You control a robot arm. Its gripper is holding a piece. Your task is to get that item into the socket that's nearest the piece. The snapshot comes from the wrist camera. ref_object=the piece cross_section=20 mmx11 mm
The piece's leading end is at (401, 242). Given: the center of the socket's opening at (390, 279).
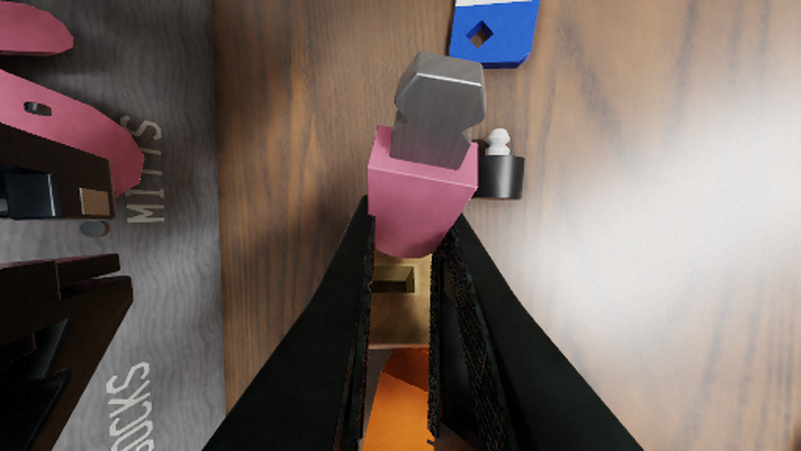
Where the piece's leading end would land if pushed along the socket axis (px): (392, 271)
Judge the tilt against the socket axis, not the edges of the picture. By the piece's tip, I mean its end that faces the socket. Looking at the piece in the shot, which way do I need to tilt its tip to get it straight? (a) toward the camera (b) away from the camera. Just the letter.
a
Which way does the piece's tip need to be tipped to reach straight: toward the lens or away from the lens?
Toward the lens, by 3°.
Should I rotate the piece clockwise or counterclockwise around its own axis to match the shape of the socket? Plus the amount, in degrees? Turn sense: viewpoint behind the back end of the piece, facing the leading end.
Counterclockwise, 10°
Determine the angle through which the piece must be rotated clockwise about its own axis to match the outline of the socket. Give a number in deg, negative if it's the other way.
-10
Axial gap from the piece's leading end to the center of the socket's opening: 31.0 mm
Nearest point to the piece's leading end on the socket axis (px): (399, 251)
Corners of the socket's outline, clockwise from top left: (367, 265), (413, 266), (415, 292), (366, 292)
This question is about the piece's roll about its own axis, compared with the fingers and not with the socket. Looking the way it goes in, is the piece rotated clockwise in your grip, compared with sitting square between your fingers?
Yes
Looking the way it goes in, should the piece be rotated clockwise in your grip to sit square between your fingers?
No
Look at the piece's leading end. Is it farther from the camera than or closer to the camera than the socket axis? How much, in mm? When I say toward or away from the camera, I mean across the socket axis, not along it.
Farther, 3.6 mm
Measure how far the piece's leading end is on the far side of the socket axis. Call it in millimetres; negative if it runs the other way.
3.6
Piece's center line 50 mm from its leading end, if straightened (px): (439, 114)
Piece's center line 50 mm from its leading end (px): (434, 123)
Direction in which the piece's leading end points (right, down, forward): [-0.10, 0.44, 0.89]
